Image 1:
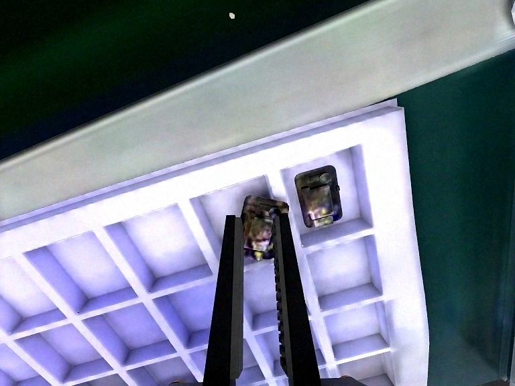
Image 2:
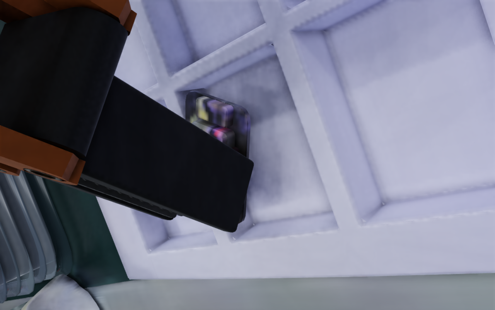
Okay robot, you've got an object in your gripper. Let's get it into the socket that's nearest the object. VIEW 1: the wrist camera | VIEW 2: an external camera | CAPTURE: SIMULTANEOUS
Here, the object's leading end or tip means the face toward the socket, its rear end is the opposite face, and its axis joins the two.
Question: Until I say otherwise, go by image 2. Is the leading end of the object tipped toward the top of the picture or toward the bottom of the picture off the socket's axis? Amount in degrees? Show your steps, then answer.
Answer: Leading end at (216, 157)
10 mm back along its center line: (194, 167)
If it were straight, that would be at (193, 166)
The difference has a component of 0.5 px toward the bottom of the picture
At about 3.29 px/mm, that's 0.5 / 3.29 = 0.2 mm
Its rear end leans asin(0.2 / 10) = 1° that way, so its leading end points toward the top of the picture
Answer: Up, 1 degree
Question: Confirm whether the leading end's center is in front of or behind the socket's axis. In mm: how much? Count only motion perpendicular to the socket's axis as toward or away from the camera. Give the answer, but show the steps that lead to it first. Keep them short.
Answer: Image 2: leading end at (216, 157), socket at (248, 153)
Image 1: leading end at (260, 228), socket at (243, 227)
Let g be the gap along the axis, d the offset away from image 2's camera, and s the offset downward in image 2
s ≈ -2.6 mm
In image 2 it looks 9.8 mm out along the axis: 0.72 g + 0.7 d + 0.01 s = 9.8
In image 1 it looks 10.1 mm across the axis (right is positive): 0.92 d - 0.4 s = 10.1
Solving: g = 4.1 mm, d = 9.8 mm
Answer: Behind, 9.8 mm
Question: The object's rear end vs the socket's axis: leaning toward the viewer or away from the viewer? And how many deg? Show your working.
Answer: If it were straight, the object would be seen about 49° from end-on
It's seen about 49° from end-on
Its rear end leans 49 - 49 = 0°
Answer: 0 degrees
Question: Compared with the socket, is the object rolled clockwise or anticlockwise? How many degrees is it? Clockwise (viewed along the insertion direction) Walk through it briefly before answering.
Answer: Across its leading end, its midline runs from (215, 211) to (218, 97)
Matched to the socket, that would run from (238, 215) to (194, 98)
So it's rolled about 31° clockwise
Answer: Clockwise, 31 degrees
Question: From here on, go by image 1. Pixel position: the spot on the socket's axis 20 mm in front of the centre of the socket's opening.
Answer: (242, 246)
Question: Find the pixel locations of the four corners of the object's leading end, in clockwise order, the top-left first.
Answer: (245, 193), (290, 202), (272, 259), (232, 252)
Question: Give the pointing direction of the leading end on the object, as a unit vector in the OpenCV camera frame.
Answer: [-0.04, -0.34, 0.94]
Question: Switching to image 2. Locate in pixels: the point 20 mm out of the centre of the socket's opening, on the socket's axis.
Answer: (201, 173)
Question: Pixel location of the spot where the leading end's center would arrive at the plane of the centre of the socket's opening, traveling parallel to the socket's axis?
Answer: (225, 153)
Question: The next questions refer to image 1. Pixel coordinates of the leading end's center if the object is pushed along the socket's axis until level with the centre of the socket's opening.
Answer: (259, 225)
